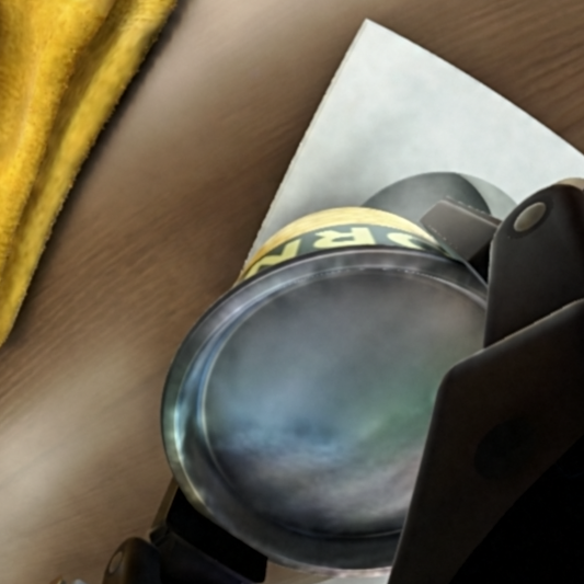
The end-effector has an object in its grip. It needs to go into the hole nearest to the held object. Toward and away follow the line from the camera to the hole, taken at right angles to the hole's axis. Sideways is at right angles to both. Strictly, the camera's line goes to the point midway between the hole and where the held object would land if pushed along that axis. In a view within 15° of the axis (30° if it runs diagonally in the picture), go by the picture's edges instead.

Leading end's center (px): (350, 324)
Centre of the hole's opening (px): (439, 287)
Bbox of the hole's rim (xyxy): [323, 171, 540, 385]
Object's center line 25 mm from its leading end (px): (356, 367)
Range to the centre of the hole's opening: 12.5 cm
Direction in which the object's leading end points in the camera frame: [-0.02, -0.30, 0.96]
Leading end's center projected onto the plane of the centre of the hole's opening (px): (349, 319)
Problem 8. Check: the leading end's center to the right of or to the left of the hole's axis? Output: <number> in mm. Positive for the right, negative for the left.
-26.2
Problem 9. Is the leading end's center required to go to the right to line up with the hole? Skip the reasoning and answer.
Yes
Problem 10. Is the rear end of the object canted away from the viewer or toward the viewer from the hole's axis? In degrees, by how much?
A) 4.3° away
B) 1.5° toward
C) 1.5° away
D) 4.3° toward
D
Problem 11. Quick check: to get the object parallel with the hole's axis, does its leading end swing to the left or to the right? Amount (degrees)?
Left, 1.1°
